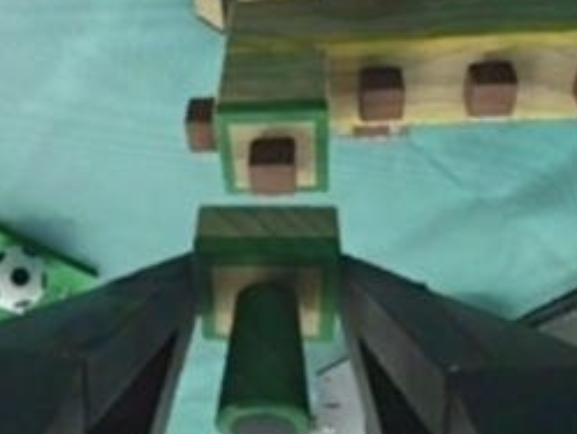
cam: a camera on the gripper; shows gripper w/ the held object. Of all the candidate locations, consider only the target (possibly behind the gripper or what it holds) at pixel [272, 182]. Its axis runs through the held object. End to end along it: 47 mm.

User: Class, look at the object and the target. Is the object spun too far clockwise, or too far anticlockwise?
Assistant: clockwise

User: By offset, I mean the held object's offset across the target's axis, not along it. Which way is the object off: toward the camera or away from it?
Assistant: Toward the camera, 6 mm.
